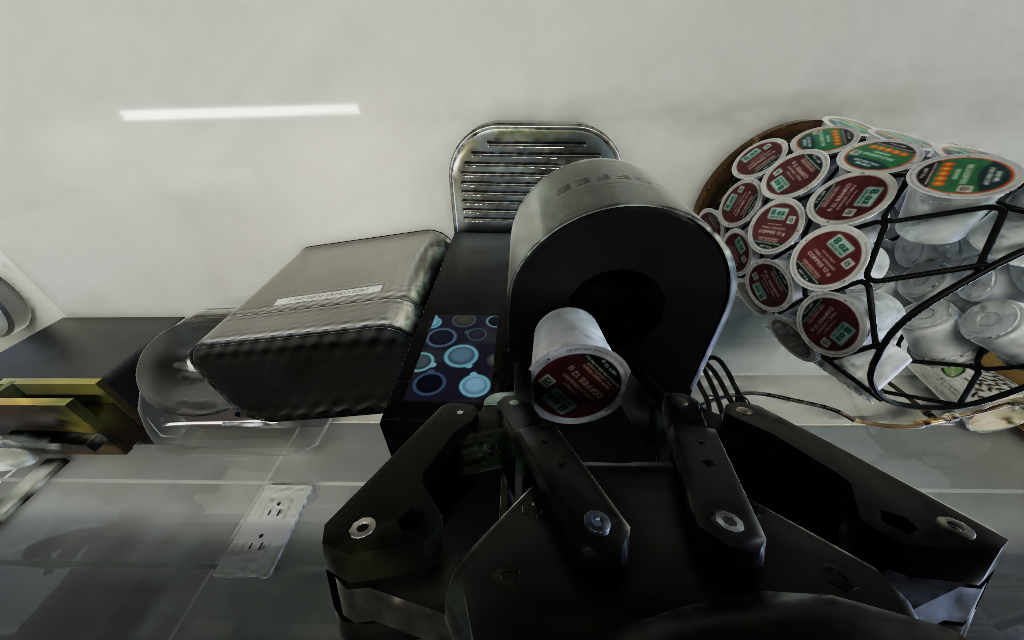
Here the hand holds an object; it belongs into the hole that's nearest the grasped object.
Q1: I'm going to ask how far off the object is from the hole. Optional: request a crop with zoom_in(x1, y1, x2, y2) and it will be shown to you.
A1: zoom_in(400, 160, 700, 460)
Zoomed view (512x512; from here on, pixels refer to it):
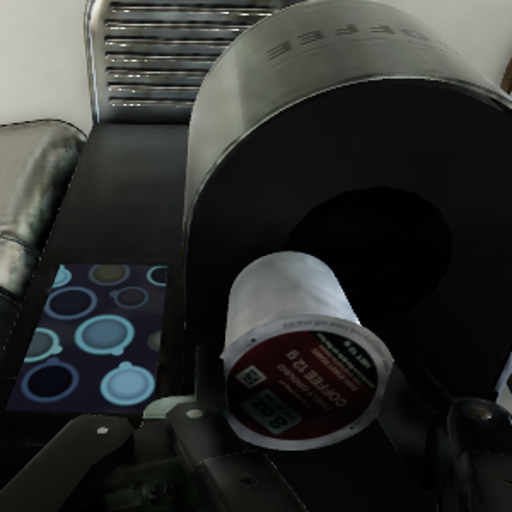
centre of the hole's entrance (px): (364, 260)
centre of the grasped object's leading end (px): (282, 294)
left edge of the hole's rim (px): (281, 281)
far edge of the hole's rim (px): (376, 321)
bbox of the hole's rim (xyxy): [280, 186, 452, 323]
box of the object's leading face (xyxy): [230, 249, 335, 334]
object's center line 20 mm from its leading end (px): (289, 331)
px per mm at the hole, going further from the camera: 2.4
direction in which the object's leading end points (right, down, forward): [0.02, -0.55, 0.84]
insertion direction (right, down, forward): [0.03, -0.60, 0.80]
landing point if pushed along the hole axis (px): (281, 286)
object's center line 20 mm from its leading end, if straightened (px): (289, 334)
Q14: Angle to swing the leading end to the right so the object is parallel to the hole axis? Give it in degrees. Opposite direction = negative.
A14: 1
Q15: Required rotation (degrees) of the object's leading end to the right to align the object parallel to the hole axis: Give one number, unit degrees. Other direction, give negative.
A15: 1
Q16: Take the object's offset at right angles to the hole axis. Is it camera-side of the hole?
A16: No.
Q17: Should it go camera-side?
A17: Yes.
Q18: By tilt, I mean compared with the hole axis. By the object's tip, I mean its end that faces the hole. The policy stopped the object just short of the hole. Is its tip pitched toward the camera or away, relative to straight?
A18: Its tip is pitched away from the camera.
